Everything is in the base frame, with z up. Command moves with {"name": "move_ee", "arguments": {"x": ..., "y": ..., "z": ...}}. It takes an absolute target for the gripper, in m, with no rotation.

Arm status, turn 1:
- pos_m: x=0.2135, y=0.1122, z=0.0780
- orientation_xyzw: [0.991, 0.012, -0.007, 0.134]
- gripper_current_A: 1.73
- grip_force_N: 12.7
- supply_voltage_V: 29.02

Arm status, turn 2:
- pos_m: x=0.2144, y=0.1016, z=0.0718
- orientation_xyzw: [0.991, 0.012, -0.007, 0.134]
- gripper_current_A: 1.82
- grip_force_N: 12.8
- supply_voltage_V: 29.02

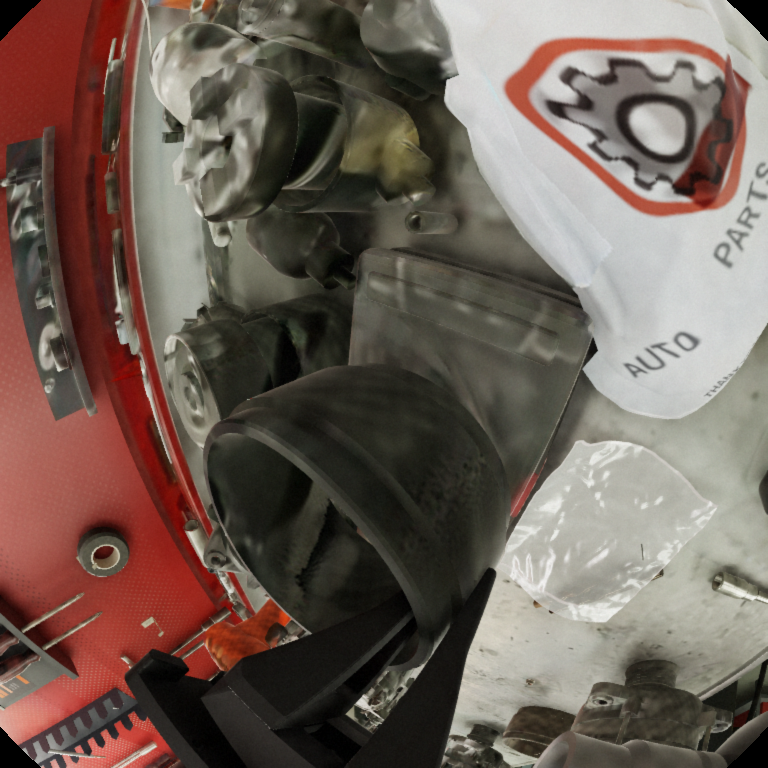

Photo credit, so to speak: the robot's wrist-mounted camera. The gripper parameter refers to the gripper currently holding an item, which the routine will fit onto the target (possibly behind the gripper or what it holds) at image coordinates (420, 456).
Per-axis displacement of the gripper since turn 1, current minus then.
x=0.0009, y=-0.0106, z=-0.0062
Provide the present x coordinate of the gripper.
0.2144 m
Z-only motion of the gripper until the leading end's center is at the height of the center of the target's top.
{"name": "move_ee", "arguments": {"x": 0.2144, "y": 0.1016, "z": 0.0307}}
